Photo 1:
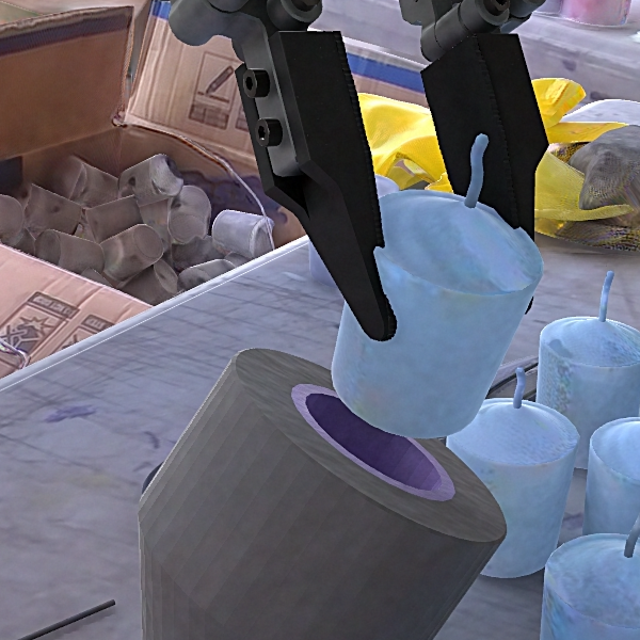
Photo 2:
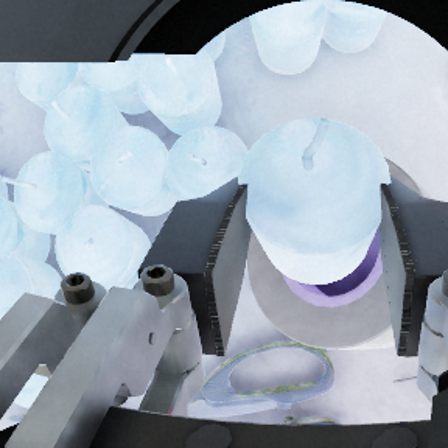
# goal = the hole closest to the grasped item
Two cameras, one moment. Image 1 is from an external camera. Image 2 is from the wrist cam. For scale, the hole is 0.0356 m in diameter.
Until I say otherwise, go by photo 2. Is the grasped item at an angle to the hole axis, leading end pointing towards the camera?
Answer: No

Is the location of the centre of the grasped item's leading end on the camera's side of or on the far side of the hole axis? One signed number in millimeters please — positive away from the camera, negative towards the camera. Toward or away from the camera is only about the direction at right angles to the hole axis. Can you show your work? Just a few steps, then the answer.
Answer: Photo 2: leading end at (316, 235), hole at (331, 245)
Photo 1: leading end at (404, 390), hole at (374, 440)
Let g be the gap along the axis, d the offset away from photo 2's camera, and s the offset downward in photo 2
s ≈ -1.1 mm
In photo 2 it looks 5.5 mm out along the axis: 0.49 g + 0.87 d + 0.01 s = 5.5
In photo 1 it looks 12.6 mm out along the axis: 0.96 g + 0.11 d + 0.25 s = 12.6
Solving: g = 13.6 mm, d = -1.3 mm
=> -1.3

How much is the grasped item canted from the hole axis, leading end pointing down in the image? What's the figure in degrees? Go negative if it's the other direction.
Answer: 18
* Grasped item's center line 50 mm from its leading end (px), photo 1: (468, 200)
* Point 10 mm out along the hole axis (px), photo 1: (399, 404)
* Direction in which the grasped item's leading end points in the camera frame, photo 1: [-0.30, 0.78, 0.55]
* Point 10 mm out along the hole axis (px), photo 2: (317, 239)
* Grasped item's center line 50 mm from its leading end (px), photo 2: (313, 162)
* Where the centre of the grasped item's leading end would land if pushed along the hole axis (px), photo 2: (335, 244)
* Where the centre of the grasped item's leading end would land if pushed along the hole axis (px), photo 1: (370, 440)

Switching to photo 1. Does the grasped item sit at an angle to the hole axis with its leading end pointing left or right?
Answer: Right

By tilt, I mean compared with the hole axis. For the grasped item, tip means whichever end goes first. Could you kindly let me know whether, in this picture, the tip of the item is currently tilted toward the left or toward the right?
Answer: The tip is tilted toward the right.
